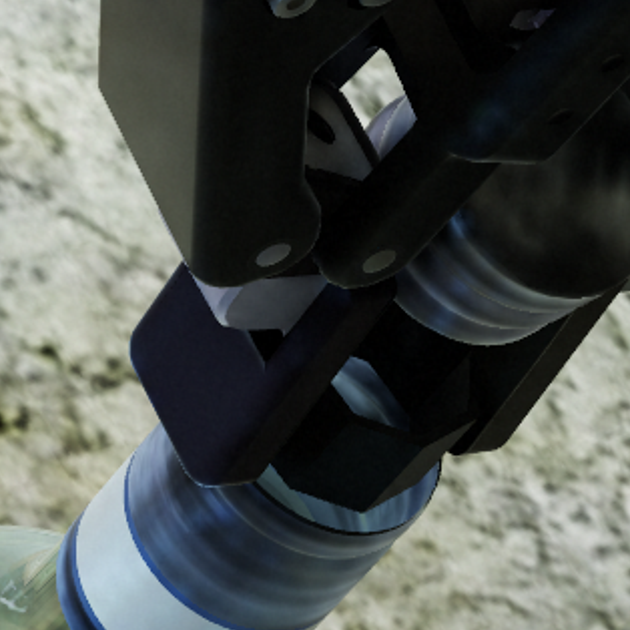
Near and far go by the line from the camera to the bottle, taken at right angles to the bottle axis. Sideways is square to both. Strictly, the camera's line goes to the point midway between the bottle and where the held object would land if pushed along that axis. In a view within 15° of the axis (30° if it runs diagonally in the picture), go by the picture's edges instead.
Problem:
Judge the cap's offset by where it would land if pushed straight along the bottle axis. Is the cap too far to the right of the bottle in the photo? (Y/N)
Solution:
N

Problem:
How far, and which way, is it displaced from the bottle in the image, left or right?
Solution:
4.3 mm left

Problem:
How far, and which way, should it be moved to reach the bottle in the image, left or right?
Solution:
4.3 mm right

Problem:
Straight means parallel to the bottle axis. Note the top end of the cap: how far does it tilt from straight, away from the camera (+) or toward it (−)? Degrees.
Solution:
-7°

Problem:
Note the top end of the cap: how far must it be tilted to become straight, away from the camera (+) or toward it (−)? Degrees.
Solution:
7°

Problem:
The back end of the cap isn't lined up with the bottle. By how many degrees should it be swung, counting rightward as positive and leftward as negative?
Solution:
-12°
